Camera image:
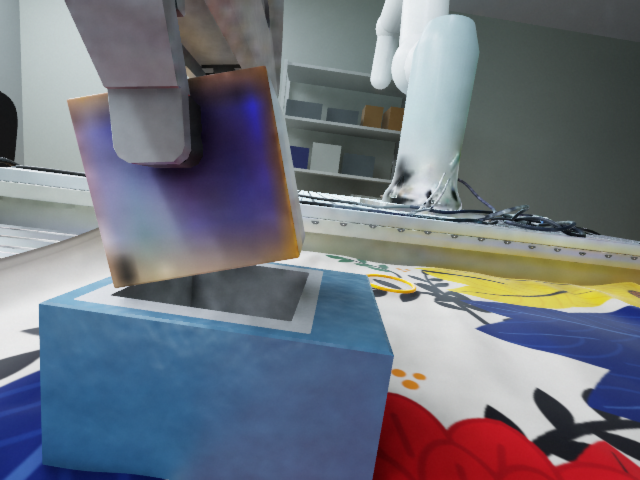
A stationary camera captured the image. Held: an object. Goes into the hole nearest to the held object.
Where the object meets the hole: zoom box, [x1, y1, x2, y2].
[80, 10, 460, 390]
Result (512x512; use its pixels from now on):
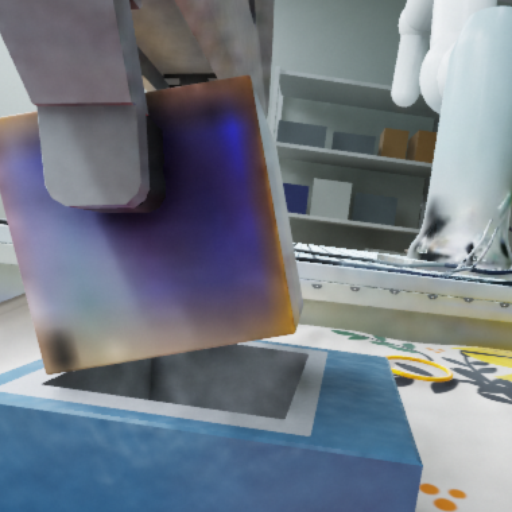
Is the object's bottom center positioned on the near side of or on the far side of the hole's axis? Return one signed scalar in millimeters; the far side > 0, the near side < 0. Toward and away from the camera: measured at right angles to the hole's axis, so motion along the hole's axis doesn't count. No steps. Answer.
-1
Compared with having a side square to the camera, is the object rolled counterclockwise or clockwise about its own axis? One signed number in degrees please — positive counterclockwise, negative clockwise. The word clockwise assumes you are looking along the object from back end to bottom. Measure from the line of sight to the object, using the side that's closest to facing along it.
-16
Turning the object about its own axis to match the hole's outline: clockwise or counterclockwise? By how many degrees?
clockwise, 4°
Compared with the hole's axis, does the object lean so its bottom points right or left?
right
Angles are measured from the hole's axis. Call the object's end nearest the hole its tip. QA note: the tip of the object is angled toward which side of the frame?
Right
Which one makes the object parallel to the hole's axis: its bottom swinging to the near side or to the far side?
far side
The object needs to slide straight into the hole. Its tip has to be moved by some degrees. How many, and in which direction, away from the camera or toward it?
7 degrees, away from the camera.
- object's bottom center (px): (204, 332)
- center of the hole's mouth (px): (203, 365)
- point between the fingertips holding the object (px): (172, 227)
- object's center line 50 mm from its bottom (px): (169, 162)
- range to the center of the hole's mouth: 13.6 cm
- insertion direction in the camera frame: [-0.12, 0.98, 0.16]
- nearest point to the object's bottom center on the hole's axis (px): (206, 332)
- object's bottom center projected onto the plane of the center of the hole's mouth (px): (201, 366)
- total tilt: 17°
